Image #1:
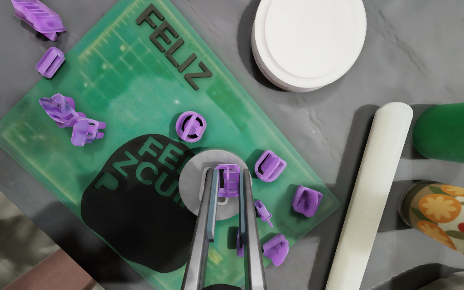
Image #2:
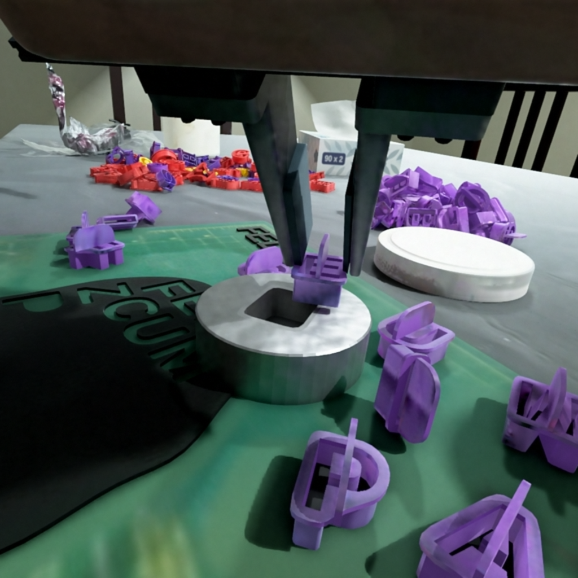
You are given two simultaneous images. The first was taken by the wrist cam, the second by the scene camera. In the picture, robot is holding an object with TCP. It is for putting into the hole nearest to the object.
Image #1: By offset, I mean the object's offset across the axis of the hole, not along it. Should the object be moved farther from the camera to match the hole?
Yes
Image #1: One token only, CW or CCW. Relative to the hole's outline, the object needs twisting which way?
CW
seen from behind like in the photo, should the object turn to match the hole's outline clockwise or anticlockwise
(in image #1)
clockwise
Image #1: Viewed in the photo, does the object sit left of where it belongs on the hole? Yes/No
No
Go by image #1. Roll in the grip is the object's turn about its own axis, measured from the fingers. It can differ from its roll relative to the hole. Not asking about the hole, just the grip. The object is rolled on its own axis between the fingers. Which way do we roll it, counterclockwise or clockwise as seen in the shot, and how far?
Clockwise, 3°
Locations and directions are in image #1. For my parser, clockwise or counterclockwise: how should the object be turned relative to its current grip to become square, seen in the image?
clockwise
